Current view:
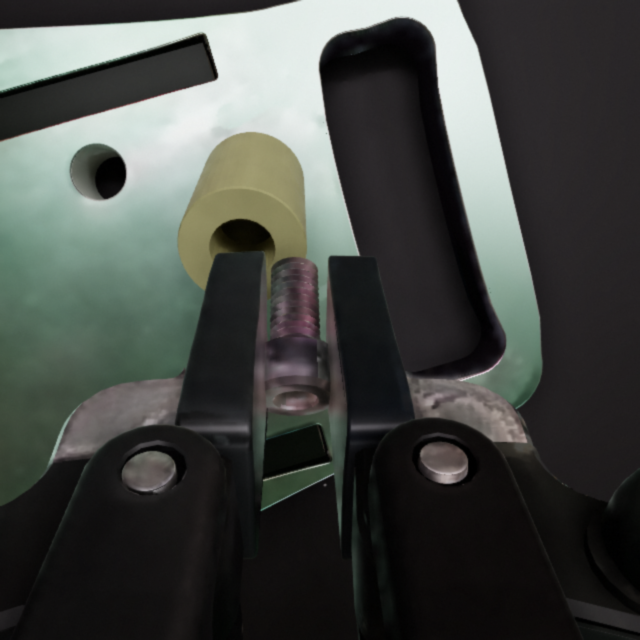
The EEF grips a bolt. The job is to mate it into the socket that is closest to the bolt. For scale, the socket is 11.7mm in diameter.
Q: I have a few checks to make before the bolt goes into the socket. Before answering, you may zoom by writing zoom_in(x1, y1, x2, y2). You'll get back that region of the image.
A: zoom_in(120, 180, 450, 510)
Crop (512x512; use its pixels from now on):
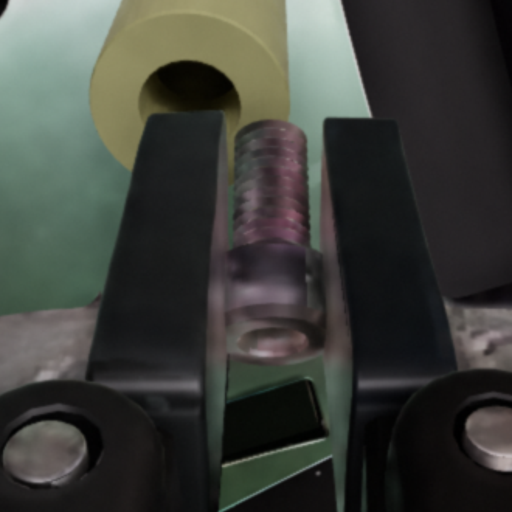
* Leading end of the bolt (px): (270, 142)
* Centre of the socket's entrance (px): (189, 107)
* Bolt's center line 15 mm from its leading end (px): (272, 263)
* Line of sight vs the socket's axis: 27 deg
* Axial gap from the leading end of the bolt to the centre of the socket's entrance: 8.0 mm
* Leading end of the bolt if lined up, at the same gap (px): (184, 140)
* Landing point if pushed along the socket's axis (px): (270, 109)

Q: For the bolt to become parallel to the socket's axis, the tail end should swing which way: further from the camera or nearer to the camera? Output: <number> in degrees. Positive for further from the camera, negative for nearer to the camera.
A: -25

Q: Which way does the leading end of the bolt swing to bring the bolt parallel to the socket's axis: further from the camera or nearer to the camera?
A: Further

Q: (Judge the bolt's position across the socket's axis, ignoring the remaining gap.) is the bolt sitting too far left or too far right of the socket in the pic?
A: too far right

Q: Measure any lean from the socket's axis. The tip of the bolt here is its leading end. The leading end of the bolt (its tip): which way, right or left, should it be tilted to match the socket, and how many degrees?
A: Right, 3°
